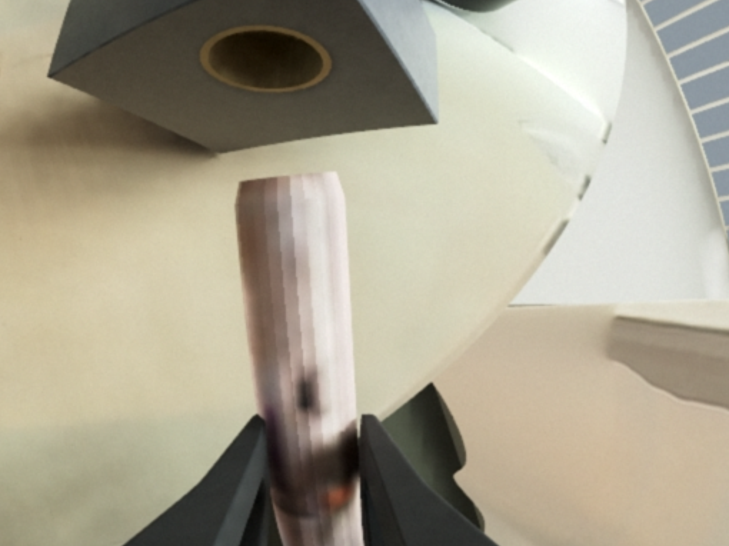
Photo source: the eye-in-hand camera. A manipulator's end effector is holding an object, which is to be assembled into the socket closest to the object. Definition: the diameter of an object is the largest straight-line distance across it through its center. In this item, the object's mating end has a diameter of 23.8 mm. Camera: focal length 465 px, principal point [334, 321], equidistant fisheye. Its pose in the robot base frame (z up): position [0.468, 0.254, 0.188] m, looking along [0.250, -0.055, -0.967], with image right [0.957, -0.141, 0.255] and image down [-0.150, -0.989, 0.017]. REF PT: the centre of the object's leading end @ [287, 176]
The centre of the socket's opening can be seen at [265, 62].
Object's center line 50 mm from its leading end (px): [309, 393]
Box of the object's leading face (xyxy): [237, 171, 337, 181]
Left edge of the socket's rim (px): [207, 60]
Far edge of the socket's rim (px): [264, 88]
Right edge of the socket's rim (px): [323, 67]
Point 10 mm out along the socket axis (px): [261, 99]
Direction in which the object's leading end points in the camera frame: [-0.08, -0.95, -0.29]
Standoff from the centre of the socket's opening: 28.7 mm
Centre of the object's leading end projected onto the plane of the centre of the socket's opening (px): [296, 60]
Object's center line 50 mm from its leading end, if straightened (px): [275, 414]
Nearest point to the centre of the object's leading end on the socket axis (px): [253, 176]
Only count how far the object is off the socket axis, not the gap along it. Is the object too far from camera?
No
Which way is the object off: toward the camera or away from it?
Toward the camera, 1.9 mm.
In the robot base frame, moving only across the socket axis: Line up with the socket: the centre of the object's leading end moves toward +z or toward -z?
-z
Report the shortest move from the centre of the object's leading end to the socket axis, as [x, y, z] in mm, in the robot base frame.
[-6.8, 1.4, -2.6]
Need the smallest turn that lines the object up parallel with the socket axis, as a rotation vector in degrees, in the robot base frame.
[-14, 3, -11]
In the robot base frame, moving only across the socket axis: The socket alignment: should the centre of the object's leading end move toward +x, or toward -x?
-x
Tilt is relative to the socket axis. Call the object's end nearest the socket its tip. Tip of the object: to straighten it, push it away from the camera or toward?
Away
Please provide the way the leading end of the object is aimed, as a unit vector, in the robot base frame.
[0.00, 0.97, 0.25]
